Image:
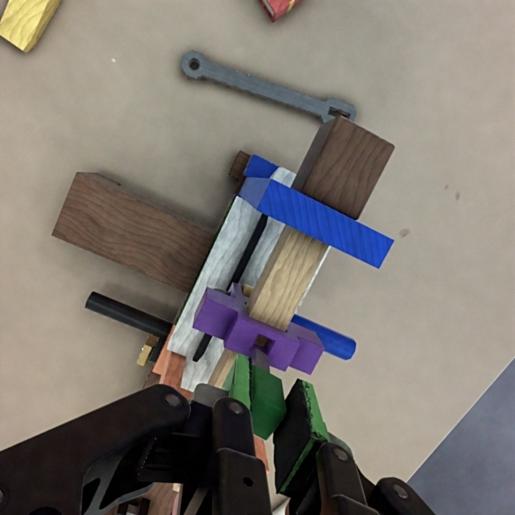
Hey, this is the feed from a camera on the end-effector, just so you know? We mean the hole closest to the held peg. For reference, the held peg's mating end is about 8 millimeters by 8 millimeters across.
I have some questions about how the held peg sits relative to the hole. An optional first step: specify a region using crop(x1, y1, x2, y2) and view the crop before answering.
crop(210, 310, 310, 410)
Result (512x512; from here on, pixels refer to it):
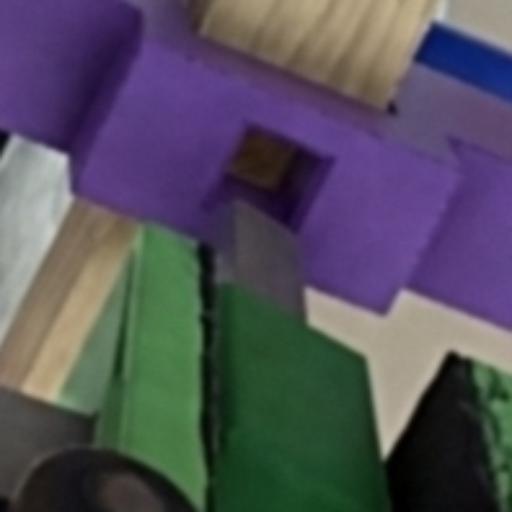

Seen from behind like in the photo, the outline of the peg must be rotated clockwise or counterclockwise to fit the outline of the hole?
counterclockwise

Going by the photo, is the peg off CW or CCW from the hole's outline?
It's off 7° CW.

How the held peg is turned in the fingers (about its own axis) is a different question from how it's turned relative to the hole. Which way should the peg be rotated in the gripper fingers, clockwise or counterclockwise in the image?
Counterclockwise

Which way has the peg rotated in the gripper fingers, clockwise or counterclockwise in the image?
Clockwise

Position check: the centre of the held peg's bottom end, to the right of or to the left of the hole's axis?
left

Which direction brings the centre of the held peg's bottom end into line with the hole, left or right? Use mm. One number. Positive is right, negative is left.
3

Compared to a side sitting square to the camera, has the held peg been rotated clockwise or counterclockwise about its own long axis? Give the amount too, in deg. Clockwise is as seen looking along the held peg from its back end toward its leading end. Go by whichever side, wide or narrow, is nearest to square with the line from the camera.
34° clockwise

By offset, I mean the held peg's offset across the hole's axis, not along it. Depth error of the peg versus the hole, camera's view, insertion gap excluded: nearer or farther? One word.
farther

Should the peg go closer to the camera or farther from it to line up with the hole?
Closer

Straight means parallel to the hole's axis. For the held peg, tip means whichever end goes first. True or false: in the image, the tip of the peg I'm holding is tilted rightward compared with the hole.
True

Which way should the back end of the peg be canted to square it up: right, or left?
It should be canted right.

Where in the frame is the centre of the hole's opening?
(268, 182)

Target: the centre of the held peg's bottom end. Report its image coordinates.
(244, 229)

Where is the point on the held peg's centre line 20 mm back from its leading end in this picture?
(248, 334)

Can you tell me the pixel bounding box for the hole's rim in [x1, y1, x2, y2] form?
[206, 126, 329, 238]

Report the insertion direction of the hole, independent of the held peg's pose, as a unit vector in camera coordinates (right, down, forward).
[-0.11, -0.21, 0.97]

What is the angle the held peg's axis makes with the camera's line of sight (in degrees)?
27

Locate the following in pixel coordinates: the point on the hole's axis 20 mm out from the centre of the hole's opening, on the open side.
(293, 276)

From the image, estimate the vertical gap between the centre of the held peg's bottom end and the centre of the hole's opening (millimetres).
3

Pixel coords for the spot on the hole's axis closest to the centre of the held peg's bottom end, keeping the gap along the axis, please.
(272, 197)

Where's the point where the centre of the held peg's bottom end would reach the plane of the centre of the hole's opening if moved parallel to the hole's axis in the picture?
(240, 214)

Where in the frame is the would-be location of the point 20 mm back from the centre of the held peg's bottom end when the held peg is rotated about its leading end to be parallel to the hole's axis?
(268, 330)

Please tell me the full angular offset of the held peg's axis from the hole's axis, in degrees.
5
